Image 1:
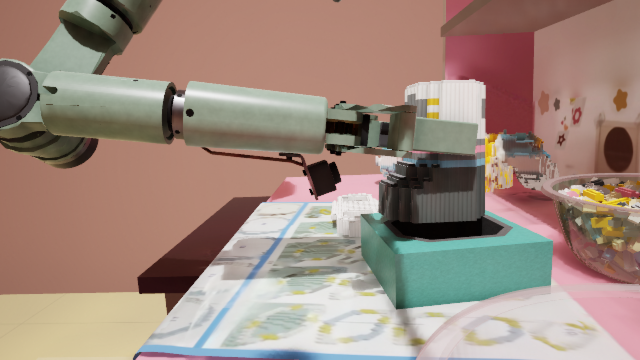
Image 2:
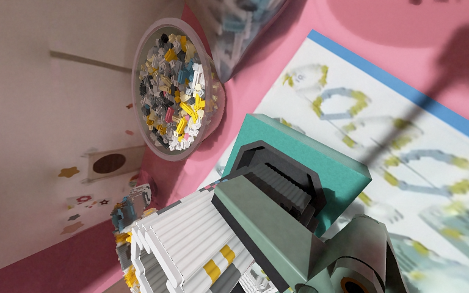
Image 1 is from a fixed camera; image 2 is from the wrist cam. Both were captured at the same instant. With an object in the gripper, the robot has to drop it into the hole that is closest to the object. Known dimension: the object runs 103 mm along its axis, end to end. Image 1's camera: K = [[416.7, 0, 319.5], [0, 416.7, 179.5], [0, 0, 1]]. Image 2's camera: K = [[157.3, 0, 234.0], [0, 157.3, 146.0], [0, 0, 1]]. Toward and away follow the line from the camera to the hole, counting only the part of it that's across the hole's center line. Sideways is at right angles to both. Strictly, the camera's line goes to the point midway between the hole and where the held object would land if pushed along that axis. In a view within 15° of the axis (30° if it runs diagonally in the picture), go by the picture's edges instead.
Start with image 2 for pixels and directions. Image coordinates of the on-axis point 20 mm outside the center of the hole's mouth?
(259, 194)

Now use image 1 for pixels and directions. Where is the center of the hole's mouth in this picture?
(445, 224)

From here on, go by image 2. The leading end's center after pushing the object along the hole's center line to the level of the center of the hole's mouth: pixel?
(272, 199)

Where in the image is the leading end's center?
(269, 203)

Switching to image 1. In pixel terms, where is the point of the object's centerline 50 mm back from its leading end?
(430, 152)

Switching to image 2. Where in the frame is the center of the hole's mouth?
(268, 186)

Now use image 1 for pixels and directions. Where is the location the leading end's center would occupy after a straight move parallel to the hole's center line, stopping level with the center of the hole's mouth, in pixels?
(429, 222)

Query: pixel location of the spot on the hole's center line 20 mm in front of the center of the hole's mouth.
(445, 200)

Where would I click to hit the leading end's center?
(429, 213)
